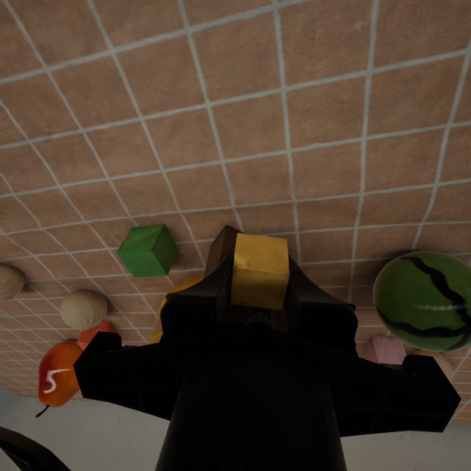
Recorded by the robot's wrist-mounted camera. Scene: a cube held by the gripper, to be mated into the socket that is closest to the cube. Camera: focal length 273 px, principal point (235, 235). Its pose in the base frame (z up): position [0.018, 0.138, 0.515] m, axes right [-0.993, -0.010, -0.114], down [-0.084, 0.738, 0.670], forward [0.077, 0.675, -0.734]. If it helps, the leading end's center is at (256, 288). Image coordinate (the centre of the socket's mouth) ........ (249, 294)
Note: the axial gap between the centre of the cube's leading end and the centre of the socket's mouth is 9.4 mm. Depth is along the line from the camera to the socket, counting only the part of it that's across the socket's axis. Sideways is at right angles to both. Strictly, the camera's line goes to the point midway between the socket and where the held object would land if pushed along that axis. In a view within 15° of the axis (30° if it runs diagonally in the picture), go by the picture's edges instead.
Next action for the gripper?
Tilt the cube's back end 24° down in the image and 10° away from the camera, pivoting on its leading end. Then guide it straight in.
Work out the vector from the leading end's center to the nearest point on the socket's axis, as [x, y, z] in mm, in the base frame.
[-0.1, 0.0, -0.3]
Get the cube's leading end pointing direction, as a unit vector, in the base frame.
[0.05, 1.00, 0.09]
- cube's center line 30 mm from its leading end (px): (261, 257)
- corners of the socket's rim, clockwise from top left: (230, 265), (270, 282), (270, 325), (224, 307)
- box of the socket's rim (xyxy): [224, 265, 270, 325]
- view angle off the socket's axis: 44°
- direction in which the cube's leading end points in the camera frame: [-0.07, 0.79, 0.61]
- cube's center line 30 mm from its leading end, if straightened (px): (281, 265)
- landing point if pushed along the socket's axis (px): (249, 294)
